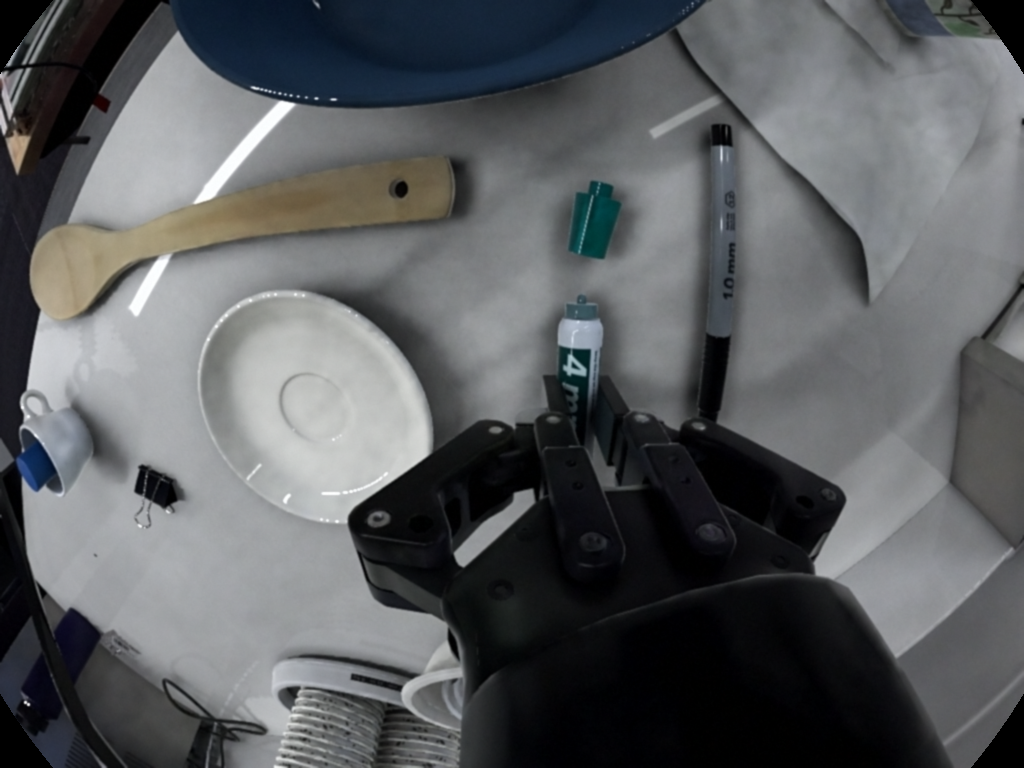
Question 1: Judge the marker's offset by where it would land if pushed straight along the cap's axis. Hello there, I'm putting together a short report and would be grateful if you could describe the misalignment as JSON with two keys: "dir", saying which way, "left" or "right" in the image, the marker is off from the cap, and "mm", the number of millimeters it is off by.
{"dir": "right", "mm": 1.9}

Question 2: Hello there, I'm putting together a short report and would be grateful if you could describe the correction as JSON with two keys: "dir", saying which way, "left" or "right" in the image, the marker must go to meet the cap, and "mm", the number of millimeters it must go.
{"dir": "left", "mm": 1.9}

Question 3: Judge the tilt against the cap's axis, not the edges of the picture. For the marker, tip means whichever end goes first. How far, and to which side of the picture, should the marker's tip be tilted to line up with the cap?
12° to the right

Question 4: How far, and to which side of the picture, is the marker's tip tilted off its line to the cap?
12° to the left

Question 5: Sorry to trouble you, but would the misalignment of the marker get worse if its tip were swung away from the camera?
Yes

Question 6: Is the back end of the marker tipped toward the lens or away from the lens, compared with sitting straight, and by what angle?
Toward the lens, 7°
